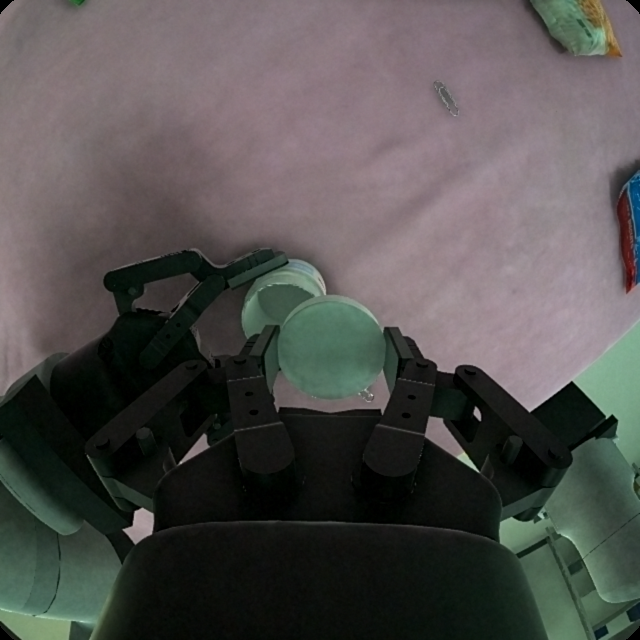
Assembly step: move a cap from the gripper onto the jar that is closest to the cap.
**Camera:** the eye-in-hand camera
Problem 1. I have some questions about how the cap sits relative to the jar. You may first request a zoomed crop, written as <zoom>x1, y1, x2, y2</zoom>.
<zoom>180, 180, 490, 490</zoom>
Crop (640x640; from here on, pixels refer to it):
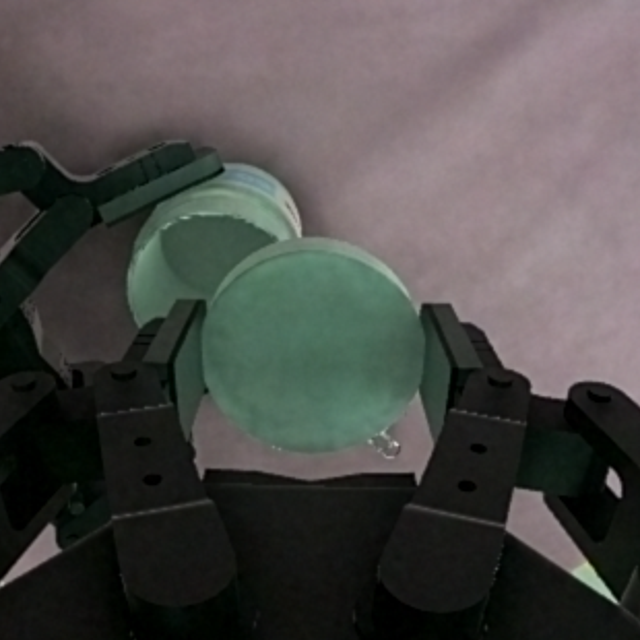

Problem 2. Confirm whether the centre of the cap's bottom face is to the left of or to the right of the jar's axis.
Right

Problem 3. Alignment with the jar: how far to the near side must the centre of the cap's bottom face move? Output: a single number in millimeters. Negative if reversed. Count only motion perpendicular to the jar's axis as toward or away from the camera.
7.5

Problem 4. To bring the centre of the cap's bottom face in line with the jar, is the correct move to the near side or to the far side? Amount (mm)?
7.5 mm to the near side

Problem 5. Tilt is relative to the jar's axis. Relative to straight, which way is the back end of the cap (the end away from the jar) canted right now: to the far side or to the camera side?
Camera side

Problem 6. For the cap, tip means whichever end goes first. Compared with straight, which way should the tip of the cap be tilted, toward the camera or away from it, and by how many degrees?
Toward the camera, 4°
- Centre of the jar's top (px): (210, 292)
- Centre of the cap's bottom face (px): (311, 338)
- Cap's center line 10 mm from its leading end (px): (310, 355)
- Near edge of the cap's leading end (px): (321, 235)
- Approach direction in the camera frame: [-0.01, -0.42, 0.91]
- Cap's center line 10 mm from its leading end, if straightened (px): (313, 358)
